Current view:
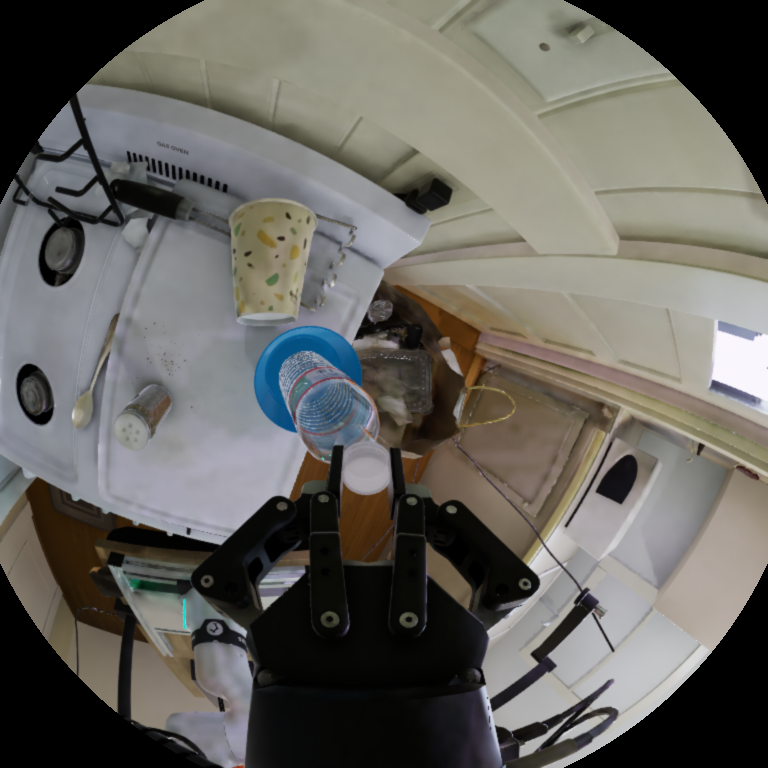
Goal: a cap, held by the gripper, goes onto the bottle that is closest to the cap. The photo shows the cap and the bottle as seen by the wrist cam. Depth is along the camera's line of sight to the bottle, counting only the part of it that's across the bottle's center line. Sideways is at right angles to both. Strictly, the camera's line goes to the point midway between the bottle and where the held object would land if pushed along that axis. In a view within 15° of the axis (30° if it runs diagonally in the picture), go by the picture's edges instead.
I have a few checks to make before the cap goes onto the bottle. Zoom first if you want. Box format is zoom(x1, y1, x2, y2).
zoom(310, 400, 410, 500)
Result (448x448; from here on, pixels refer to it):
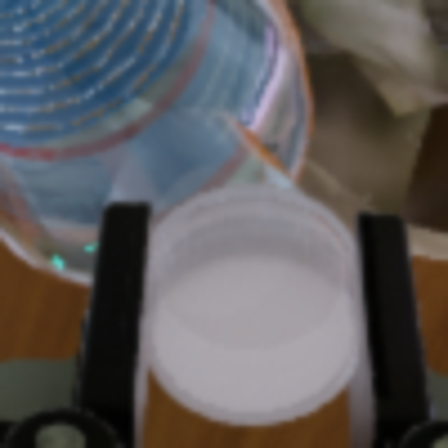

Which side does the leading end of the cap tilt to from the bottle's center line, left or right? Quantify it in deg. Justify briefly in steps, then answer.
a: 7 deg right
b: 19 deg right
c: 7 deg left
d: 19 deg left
Leading end at (251, 277)
10 mm back along its center line: (252, 322)
If it were straight, that would be at (280, 317)
The difference has a component of 25.5 px left
At about 8.09 px/mm, that's 25.5 / 8.09 = 3.2 mm
Its tail end leans asin(3.2 / 10) = 19° that way, so its leading end points right
Final answer: b

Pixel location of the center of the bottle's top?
(226, 240)

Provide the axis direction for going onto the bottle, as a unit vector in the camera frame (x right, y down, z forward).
[-0.41, -0.27, 0.87]

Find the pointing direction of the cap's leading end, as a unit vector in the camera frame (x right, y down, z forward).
[-0.07, -0.32, 0.95]

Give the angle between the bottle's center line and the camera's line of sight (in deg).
36

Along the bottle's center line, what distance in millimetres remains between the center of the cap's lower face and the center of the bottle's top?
9.1 mm

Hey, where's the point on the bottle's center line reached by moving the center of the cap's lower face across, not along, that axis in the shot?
(250, 273)

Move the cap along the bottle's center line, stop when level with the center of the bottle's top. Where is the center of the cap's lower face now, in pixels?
(227, 244)
